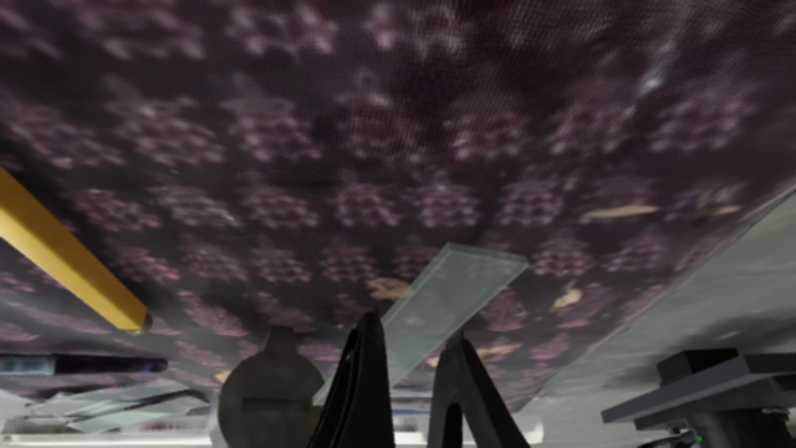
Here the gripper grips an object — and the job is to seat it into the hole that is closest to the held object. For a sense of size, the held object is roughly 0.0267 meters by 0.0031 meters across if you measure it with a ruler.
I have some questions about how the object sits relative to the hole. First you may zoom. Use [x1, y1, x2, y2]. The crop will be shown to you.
[180, 128, 500, 448]
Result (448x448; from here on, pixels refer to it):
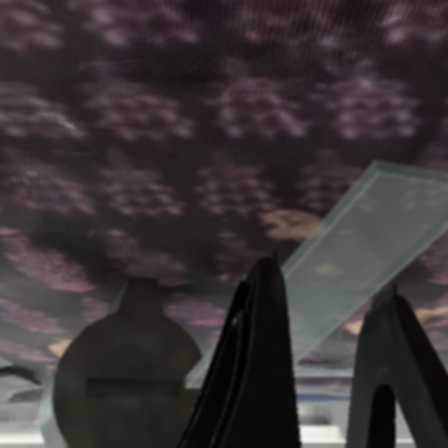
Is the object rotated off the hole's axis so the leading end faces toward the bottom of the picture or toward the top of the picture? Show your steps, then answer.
Leading end at (228, 382)
50 mm back along its center line: (305, 305)
If it were straight, that would be at (300, 342)
The difference has a component of 38.7 px toward the top of the picture
At about 4.21 px/mm, that's 38.7 / 4.21 = 9.2 mm
Its rear end leans asin(9.2 / 50) = 11° that way, so its leading end points toward the bottom of the picture
Final answer: Down
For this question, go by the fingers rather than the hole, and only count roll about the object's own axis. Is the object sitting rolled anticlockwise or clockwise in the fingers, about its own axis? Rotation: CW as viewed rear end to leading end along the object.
Anticlockwise
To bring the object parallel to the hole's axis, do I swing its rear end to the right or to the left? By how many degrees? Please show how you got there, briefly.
Leading end at (228, 382)
50 mm back along its center line: (305, 305)
If it were straight, that would be at (300, 342)
The difference has a component of 6.2 px to the right
At about 3.82 px/mm, that's 6.2 / 3.82 = 1.6 mm
Its rear end leans asin(1.6 / 50) = 2° that way, so its leading end points to the left
Final answer: Left, 2°
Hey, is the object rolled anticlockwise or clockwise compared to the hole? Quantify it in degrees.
Anticlockwise, 3°
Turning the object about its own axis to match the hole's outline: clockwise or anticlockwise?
Clockwise
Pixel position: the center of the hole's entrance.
(134, 387)
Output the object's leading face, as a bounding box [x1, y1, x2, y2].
[184, 376, 270, 388]
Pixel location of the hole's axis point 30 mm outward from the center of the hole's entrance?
(159, 367)
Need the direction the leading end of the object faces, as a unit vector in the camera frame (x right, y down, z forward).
[-0.45, 0.63, 0.63]
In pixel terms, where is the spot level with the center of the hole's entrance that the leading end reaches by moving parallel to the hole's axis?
(209, 393)
